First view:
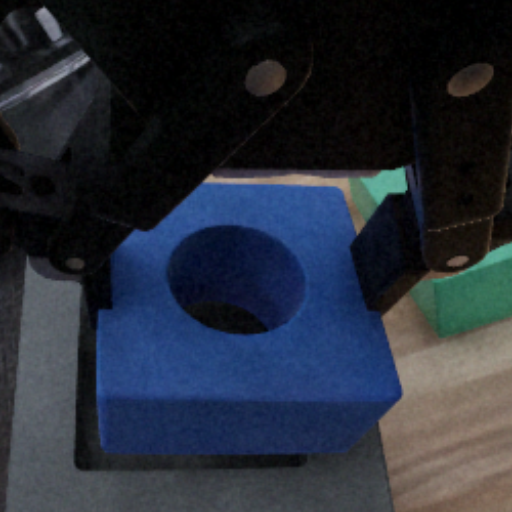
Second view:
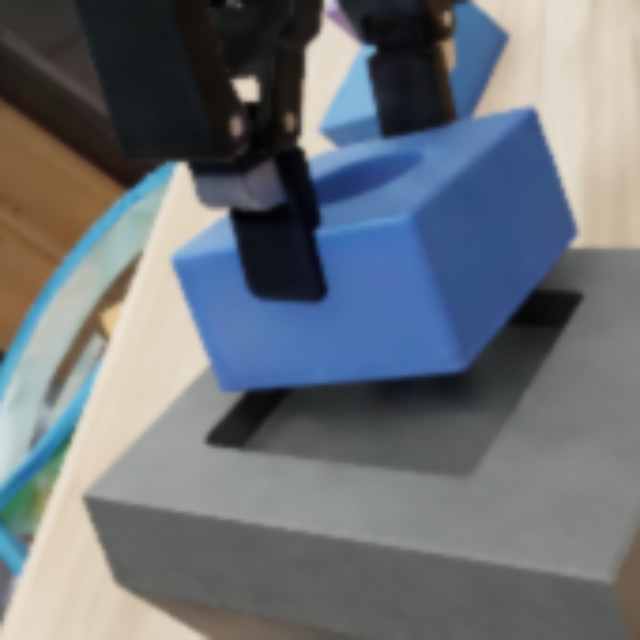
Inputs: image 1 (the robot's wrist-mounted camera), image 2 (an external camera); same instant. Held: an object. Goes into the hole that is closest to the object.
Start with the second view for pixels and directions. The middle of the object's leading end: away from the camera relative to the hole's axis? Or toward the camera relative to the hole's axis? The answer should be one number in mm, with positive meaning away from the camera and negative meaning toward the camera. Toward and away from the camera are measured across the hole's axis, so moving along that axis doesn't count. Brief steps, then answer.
The second view: leading end at [404, 311], hole at [397, 366]
The first view: leading end at [215, 348], hole at [184, 360]
Let g be the gap along the axis, d the offset away from the second view's camera, and s the offset to the right in the second view
s ≈ 5.7 mm
In the second view it looks 12.9 mm out along the axis: 0.86 g + 0.5 d = 12.9
In the first view it looks 10.0 mm across the axis (right is positive): 0.75 d + 0.66 s = 10.0
Solving: g = 10.2 mm, d = 8.3 mm
So: 8.3
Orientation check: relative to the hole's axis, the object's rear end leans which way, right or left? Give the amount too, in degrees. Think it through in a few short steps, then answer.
Leading end at [404, 311]
30 mm back along its center line: [364, 206]
If it were straight, that would be at [374, 209]
The difference has a component of 8.5 px left
At about 3.87 px/mm, that's 8.5 / 3.87 = 2.2 mm
Its rear end leans asin(2.2 / 30) = 4° that way, so its leading end points right
So: Left, 4°
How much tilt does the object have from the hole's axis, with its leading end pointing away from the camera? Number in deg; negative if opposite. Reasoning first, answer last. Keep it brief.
If it were straight, the object would be seen about 62° from end-on
It's seen about 71° from end-on
Its rear end leans 71 - 62 = 9° away from the camera, so its leading end points toward the camera
So: -9
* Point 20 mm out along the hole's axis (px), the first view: [186, 337]
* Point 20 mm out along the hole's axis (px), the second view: [377, 299]
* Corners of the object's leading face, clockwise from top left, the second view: [213, 395], [359, 265], [585, 231], [465, 374]
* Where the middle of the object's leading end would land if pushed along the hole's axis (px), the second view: [414, 344]
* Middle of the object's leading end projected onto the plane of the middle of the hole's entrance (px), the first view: [213, 359]
